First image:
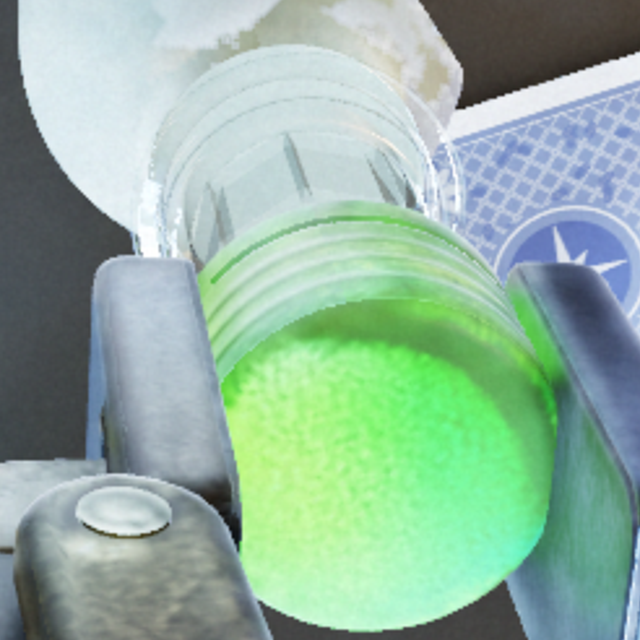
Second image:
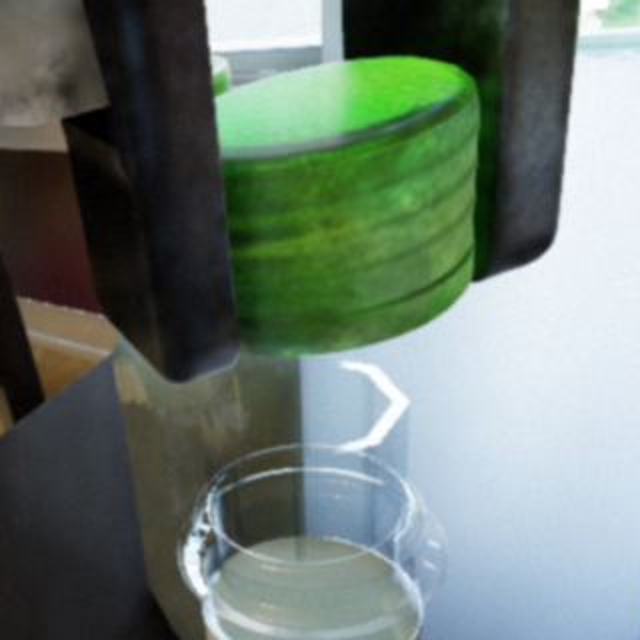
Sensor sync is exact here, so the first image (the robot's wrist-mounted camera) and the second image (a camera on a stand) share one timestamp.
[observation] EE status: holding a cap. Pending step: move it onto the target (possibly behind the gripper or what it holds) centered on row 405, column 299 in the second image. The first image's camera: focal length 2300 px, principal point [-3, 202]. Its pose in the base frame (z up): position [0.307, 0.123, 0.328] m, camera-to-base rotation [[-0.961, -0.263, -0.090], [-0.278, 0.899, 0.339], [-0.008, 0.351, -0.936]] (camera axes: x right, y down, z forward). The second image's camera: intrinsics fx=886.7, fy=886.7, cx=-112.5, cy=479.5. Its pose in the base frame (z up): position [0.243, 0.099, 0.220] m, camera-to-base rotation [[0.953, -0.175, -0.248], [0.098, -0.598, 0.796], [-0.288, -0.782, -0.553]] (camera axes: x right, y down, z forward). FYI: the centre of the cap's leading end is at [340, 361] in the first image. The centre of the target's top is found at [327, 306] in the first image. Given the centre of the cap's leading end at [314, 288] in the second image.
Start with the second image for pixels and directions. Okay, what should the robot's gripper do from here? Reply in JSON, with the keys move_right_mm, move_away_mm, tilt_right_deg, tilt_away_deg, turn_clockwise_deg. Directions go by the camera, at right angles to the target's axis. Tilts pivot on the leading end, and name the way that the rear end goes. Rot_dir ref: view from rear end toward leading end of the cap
{"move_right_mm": -1.8, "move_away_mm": 1.1, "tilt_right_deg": 1, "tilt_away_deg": 0, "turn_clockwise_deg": 0}
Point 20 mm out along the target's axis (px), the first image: [363, 416]
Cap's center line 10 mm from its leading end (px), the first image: [361, 422]
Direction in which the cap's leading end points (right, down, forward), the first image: [-0.01, -0.36, 0.93]
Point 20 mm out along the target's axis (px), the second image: [293, 233]
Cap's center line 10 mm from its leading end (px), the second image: [310, 190]
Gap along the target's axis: 1.45 cm
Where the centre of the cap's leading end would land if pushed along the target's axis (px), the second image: [317, 410]
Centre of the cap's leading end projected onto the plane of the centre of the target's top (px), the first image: [316, 285]
